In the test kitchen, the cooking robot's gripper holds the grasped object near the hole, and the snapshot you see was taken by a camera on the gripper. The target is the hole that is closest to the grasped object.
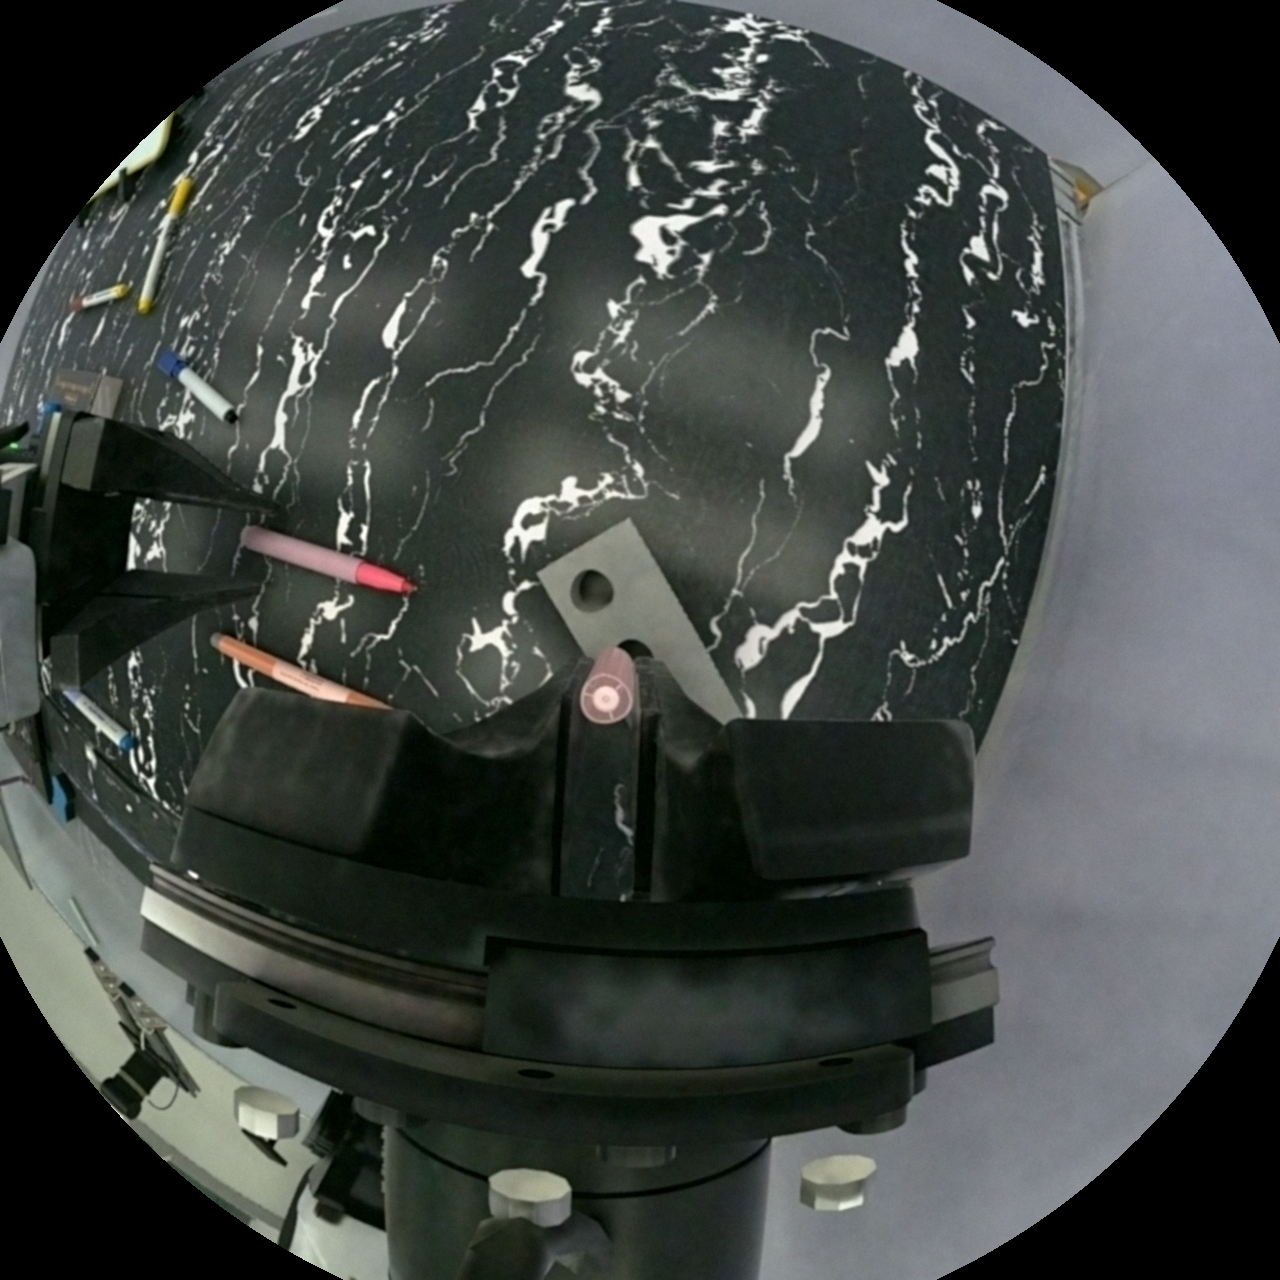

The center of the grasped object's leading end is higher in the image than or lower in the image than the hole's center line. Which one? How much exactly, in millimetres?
0 mm
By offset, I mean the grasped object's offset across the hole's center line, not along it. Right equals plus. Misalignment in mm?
-6 mm
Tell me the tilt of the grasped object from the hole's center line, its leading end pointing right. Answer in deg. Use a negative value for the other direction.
-0.1
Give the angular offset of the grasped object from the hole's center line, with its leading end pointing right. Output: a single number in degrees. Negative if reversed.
-0.1
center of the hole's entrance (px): (632,660)
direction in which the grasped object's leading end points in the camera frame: [0.00, -0.16, 0.99]
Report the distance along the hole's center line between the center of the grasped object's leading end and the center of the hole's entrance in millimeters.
Can't tell exactly from nearly end-on: about 0 to 9 mm. A look from the side would help.
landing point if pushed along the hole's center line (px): (615,661)
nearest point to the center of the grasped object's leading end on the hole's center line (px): (632,664)
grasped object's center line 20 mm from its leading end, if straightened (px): (610,680)
